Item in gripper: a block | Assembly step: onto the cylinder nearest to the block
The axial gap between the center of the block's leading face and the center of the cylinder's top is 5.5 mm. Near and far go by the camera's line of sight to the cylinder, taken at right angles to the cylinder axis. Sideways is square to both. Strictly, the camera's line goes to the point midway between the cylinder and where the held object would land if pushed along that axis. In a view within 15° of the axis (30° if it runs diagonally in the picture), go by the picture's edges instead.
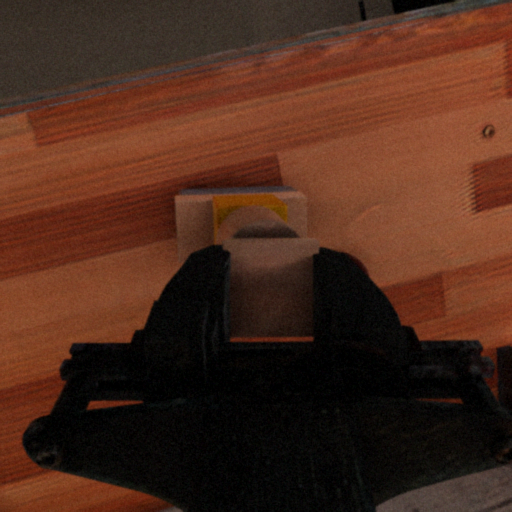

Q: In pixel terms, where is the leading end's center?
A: (270, 282)
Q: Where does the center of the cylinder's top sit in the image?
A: (265, 262)
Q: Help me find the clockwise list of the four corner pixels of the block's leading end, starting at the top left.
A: (225, 238), (314, 237), (314, 326), (226, 326)
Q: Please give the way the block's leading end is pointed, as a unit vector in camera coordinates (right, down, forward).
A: [0.01, -0.09, 1.00]
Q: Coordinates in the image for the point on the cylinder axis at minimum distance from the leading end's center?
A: (267, 267)
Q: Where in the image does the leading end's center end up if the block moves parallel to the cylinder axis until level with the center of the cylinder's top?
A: (267, 277)
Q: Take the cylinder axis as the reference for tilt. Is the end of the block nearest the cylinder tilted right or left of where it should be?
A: right
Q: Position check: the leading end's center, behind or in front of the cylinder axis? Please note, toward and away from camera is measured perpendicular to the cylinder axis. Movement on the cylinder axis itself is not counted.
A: behind
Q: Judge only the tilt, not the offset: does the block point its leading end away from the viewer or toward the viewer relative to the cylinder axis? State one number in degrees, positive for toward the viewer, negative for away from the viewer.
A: -14
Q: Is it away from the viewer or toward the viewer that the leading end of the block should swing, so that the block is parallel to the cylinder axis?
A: toward
